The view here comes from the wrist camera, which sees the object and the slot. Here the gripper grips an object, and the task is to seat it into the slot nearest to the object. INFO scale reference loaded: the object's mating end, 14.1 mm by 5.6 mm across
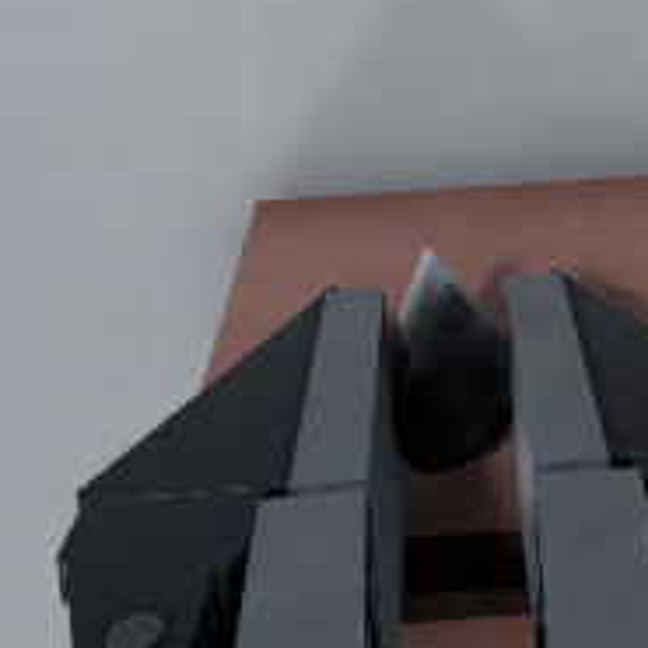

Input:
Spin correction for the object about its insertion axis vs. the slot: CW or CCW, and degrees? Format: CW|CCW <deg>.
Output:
CW 17.6
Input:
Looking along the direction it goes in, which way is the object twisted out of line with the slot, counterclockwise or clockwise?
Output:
It's twisted 17.6° counterclockwise out of line.
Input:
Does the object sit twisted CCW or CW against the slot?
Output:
It sits twisted 17.6° CCW.
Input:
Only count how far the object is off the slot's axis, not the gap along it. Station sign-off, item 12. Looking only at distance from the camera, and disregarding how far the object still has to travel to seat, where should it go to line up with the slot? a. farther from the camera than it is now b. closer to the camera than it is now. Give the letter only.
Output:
b
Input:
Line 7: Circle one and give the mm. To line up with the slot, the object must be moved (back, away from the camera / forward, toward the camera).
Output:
Forward, toward the camera, 9.2 mm
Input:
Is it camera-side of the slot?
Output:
No.
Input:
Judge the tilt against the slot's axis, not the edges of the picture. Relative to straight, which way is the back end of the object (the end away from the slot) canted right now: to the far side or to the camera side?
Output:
Camera side
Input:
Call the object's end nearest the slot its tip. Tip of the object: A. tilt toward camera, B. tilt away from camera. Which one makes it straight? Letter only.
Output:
A
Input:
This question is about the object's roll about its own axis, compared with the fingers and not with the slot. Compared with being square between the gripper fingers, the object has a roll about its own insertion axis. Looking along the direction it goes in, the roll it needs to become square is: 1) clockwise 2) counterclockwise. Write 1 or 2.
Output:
1
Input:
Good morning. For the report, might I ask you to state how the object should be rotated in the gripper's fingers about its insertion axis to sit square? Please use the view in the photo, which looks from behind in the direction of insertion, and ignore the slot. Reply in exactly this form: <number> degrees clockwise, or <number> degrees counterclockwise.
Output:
16.7 degrees clockwise
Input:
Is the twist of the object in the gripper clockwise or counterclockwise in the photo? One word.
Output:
counterclockwise
